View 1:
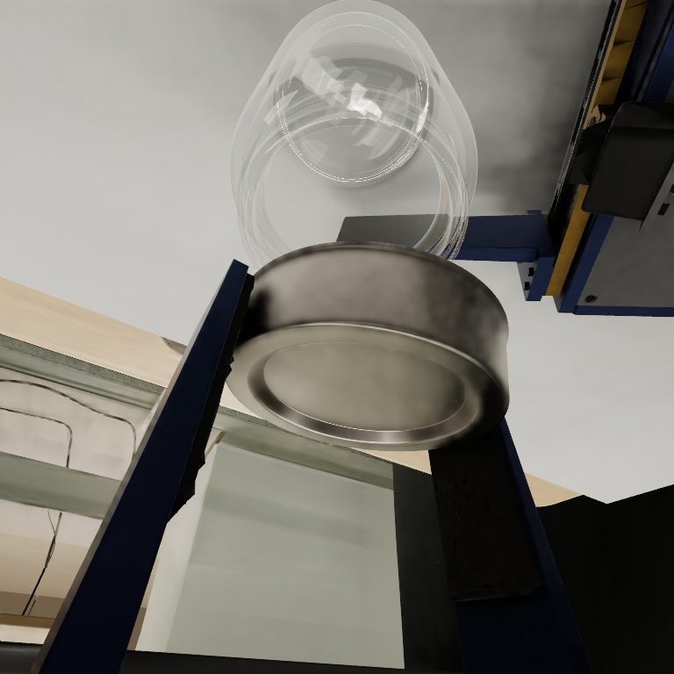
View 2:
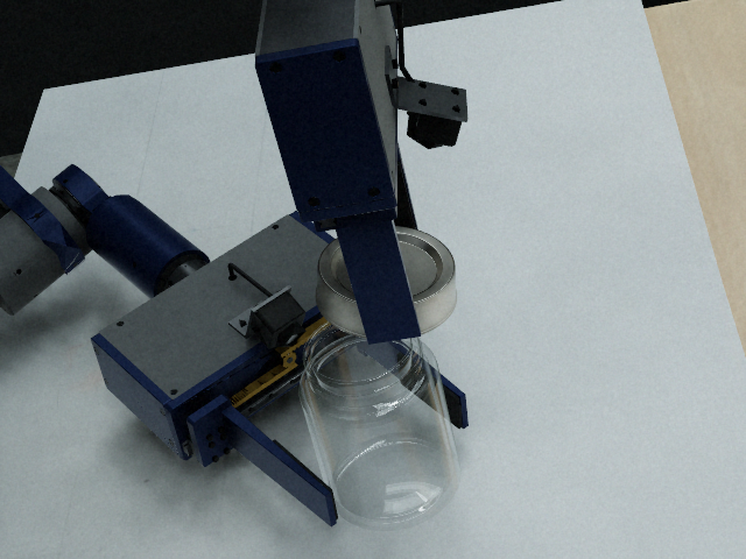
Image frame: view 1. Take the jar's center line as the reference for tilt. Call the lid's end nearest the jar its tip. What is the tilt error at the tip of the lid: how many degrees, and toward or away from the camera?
9° toward the camera
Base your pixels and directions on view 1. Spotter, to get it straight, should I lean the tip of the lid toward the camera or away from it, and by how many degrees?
Away from the camera, 9°
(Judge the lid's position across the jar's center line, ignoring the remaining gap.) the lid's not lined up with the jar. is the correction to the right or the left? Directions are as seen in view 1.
to the left
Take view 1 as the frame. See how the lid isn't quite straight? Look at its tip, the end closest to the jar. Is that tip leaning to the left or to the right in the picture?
Right
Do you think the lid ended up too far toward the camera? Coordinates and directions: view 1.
No
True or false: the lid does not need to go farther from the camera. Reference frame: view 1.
True
